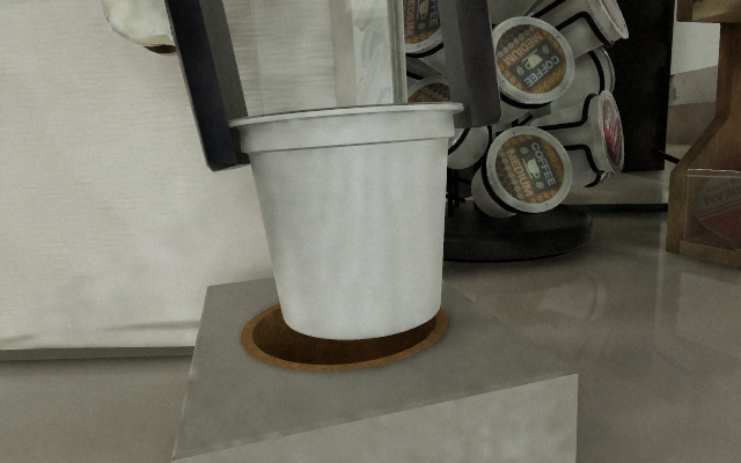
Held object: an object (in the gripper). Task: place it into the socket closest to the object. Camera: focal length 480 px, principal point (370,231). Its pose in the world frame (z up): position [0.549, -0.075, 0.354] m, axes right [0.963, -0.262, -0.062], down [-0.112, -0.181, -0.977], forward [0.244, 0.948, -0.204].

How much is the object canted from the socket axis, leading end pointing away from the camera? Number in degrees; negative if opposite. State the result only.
-1
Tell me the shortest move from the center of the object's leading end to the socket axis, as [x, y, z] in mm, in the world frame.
[-4.0, 1.8, 0.0]
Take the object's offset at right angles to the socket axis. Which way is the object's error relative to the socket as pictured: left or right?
Right
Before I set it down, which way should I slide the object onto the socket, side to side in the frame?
Left
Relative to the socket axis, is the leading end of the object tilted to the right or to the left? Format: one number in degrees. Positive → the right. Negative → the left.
1
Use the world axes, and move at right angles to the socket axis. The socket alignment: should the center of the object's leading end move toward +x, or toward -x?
-x
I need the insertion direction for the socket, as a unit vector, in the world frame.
[0.00, 0.00, -1.00]
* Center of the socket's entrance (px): (345,321)
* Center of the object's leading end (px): (362,309)
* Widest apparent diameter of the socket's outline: 185 px
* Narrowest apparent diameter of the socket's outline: 71 px
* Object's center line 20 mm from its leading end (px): (355,226)
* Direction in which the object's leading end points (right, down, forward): [0.07, 0.98, 0.18]
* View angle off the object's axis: 70°
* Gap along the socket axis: 3.0 mm
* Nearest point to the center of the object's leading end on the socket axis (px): (344,309)
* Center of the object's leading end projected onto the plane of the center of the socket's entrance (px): (363,321)
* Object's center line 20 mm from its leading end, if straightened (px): (356,226)
